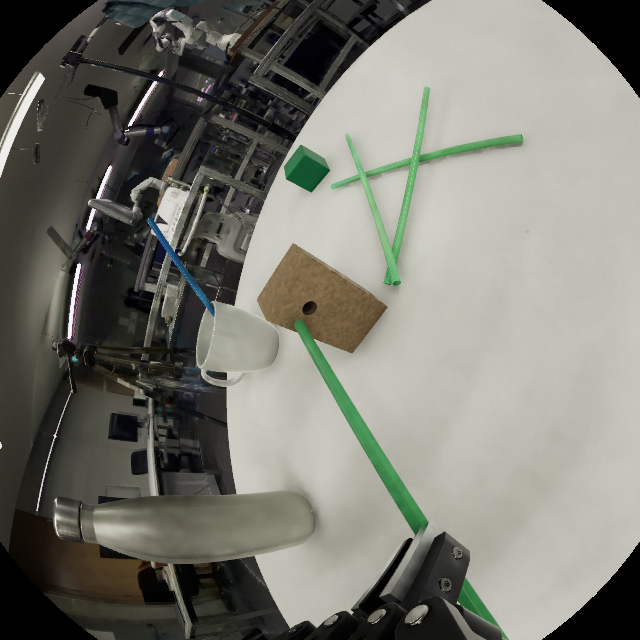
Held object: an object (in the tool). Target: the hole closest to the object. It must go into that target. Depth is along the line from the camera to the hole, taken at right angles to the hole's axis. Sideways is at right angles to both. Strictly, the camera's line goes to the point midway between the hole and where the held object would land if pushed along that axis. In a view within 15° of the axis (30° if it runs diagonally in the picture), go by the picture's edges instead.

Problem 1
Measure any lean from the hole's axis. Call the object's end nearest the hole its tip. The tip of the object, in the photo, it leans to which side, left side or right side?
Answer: right
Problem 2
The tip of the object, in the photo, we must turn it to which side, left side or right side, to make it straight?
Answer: left
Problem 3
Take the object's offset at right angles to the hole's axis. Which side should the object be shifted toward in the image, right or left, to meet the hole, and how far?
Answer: Right, 13.0 mm
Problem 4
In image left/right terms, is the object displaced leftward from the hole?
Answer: Yes
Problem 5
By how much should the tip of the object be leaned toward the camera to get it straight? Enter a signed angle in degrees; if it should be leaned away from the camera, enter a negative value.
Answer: 2°
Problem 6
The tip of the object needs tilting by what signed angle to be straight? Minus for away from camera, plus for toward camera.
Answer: +2°
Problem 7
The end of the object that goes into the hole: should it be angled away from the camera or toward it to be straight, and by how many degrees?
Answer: Toward the camera, 2°
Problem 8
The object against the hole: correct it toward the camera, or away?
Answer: toward the camera
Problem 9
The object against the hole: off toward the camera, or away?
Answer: away
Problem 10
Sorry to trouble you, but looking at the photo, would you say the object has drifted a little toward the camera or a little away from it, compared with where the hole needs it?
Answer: away
